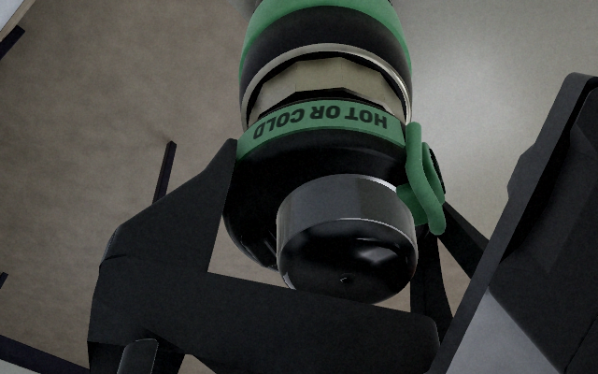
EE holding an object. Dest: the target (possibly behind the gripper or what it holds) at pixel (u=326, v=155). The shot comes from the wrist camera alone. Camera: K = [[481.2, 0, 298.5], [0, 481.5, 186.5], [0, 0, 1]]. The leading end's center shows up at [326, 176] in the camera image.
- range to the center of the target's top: 19.6 cm
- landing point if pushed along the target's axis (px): [325, 148]
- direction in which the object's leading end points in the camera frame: [0.02, -0.70, 0.71]
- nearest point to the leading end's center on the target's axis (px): [327, 183]
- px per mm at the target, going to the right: 2.5
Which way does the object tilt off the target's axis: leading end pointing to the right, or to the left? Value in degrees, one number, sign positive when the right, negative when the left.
-0.2
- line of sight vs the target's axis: 41.6°
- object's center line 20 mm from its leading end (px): [327, 215]
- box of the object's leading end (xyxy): [230, 95, 423, 237]
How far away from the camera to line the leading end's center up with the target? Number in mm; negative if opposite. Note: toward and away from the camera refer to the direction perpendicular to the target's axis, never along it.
+3.8
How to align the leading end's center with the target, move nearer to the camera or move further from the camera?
further
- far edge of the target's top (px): [328, 210]
